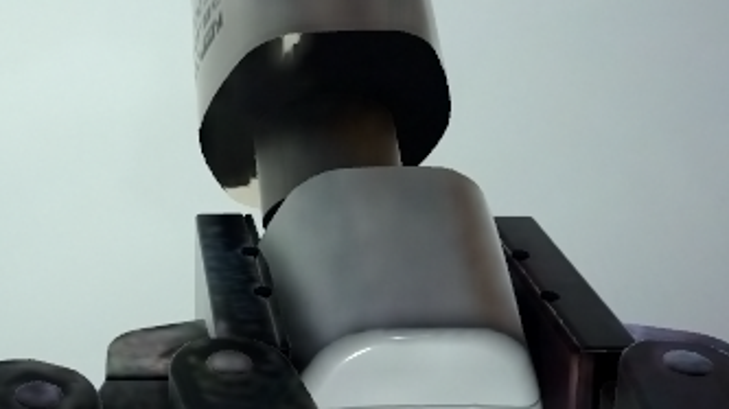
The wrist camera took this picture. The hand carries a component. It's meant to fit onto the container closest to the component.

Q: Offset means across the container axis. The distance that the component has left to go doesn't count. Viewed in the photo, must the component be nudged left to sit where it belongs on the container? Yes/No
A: Yes
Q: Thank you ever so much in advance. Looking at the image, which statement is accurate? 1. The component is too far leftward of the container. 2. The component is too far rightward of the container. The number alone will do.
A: 2
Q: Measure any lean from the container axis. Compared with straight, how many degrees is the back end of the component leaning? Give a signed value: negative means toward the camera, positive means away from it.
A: -16°
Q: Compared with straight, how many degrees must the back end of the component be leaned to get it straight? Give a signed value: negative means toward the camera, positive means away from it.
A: +16°
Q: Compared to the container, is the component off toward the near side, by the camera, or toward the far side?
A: Toward the far side, 6 mm.
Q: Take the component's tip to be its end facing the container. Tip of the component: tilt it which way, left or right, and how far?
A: 3° to the right
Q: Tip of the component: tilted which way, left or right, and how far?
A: 3° to the left
